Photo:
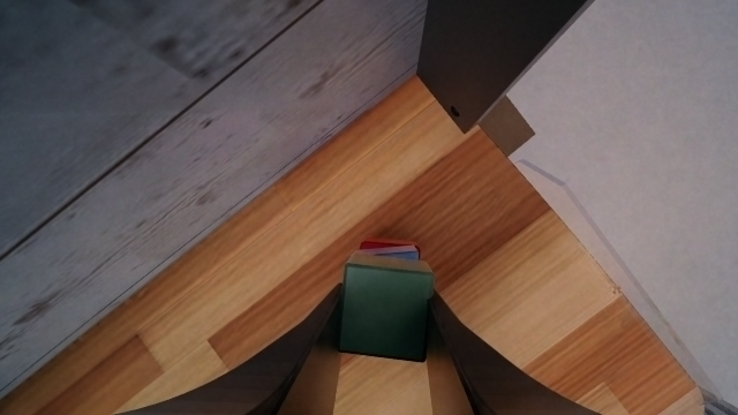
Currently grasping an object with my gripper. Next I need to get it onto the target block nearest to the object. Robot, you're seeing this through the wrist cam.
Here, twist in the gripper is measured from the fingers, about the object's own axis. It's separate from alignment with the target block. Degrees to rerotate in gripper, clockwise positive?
-6°
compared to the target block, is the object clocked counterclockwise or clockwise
clockwise
